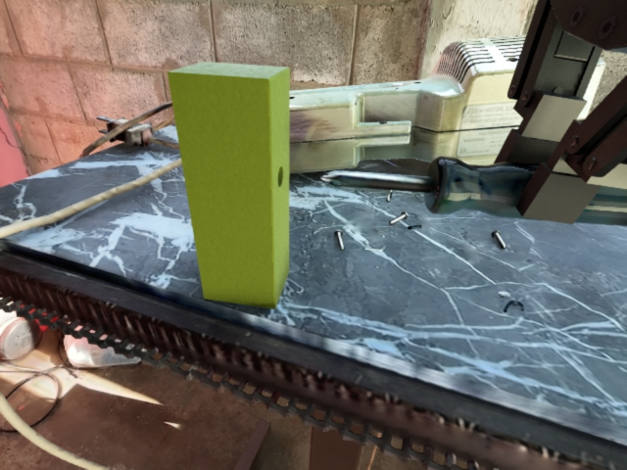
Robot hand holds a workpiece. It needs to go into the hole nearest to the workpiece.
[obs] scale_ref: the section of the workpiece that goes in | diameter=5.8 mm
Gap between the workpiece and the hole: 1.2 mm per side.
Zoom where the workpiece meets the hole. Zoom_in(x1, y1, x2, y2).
zoom_in(240, 110, 400, 270)
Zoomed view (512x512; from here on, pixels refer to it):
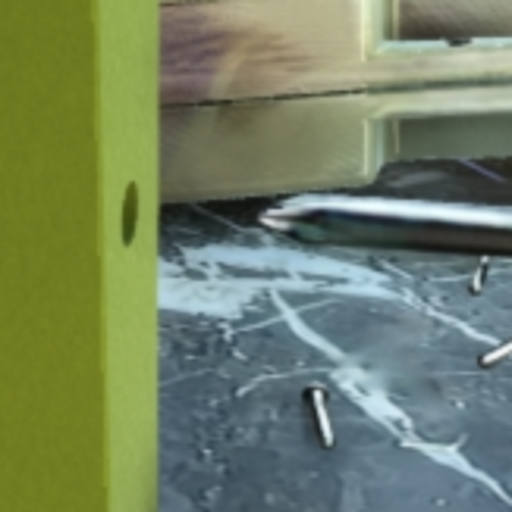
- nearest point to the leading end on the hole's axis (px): (264, 228)
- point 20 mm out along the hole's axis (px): (292, 231)
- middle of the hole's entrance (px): (129, 214)
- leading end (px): (258, 215)
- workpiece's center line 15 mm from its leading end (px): (390, 224)
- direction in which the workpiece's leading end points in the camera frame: [-1.00, -0.07, 0.00]

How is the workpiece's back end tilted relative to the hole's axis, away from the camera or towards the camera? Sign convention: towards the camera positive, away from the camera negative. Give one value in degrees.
-7

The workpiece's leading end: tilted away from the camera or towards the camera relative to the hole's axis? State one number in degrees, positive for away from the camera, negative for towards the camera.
-7

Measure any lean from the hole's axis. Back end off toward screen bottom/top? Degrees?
Toward screen top, 2°

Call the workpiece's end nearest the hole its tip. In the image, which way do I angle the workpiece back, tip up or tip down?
Tip up
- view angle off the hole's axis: 77°
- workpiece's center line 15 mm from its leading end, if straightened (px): (390, 229)
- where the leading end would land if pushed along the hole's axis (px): (116, 201)
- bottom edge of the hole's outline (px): (126, 247)

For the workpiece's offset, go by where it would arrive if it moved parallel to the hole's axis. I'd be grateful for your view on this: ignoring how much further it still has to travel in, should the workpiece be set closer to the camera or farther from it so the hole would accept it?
farther

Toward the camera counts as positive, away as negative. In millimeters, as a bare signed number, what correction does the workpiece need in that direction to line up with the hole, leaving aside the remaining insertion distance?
-7.3
